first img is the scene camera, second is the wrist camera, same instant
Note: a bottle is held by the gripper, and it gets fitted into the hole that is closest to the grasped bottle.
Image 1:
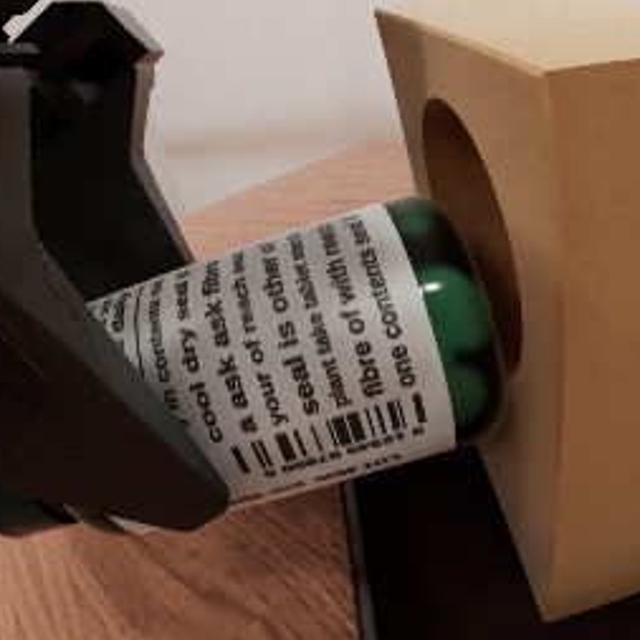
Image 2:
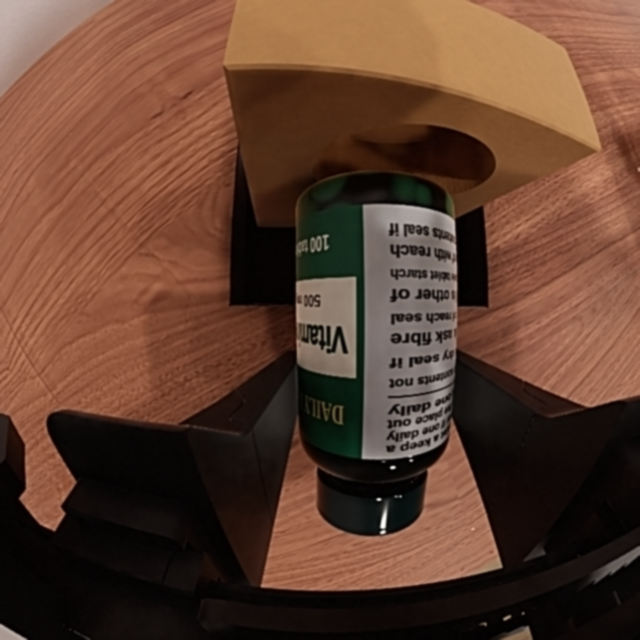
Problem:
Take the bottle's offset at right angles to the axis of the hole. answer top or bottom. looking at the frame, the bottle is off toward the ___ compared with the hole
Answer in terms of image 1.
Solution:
bottom

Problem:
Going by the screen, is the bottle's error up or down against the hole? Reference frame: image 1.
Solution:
The error is down on the screen.

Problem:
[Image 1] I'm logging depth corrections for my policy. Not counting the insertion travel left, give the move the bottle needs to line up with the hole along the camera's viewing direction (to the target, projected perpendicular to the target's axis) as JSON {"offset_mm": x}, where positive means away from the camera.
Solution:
{"offset_mm": -12}

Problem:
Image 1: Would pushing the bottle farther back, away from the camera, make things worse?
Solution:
Yes

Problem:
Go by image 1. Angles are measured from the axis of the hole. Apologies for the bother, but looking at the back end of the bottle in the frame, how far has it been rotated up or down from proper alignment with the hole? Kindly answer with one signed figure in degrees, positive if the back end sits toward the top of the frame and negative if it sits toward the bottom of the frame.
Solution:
-2°
